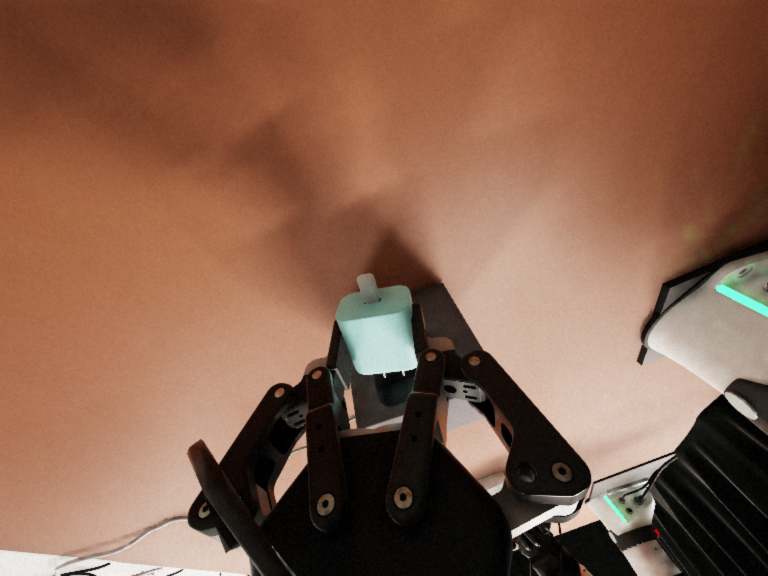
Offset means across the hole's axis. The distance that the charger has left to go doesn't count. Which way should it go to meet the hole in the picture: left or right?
Right
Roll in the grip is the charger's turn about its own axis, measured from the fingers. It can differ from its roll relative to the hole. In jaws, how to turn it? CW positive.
-3°
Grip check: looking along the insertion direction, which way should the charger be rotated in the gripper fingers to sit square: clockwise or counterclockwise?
Counterclockwise
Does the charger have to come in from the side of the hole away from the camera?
No
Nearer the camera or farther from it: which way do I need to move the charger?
Farther from it.
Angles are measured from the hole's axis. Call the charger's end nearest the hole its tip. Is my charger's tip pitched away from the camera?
No.
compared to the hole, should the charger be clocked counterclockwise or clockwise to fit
counterclockwise
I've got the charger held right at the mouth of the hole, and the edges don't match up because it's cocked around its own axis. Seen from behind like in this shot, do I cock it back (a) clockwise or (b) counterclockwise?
b
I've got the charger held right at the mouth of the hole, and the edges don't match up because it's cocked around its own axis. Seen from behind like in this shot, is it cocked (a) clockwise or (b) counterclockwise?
a
